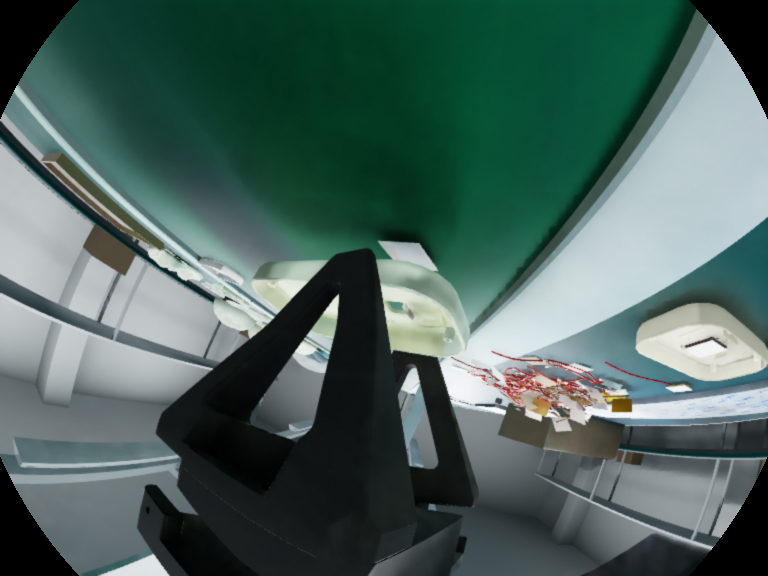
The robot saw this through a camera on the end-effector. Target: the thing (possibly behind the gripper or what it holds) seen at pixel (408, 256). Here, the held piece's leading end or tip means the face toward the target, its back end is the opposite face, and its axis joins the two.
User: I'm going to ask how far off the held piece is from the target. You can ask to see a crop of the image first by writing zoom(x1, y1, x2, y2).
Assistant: zoom(230, 150, 580, 500)
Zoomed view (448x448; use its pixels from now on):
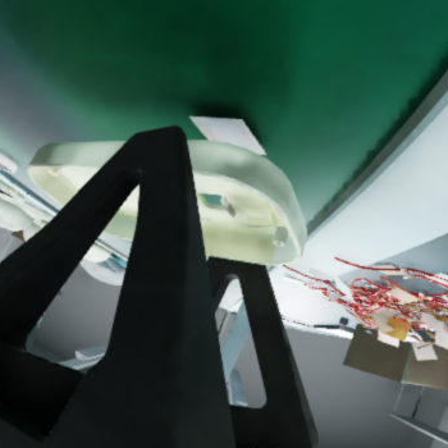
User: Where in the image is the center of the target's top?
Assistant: (228, 136)
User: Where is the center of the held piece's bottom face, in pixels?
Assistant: (159, 187)
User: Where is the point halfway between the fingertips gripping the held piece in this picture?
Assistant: (206, 194)
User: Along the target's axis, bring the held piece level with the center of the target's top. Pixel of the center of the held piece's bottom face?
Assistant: (190, 118)
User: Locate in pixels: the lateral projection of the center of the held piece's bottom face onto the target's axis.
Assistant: (200, 206)
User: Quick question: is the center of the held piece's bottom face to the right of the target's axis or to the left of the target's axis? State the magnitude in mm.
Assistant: 15.1 mm left
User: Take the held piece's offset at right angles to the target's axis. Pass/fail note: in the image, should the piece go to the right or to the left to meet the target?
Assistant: To the right
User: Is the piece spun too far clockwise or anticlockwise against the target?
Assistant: clockwise
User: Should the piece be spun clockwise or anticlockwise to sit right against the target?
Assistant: anticlockwise
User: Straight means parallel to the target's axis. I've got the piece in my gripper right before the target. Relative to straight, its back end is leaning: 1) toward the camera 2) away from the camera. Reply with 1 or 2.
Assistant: 1
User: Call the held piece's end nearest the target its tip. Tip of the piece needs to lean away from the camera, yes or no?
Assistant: No
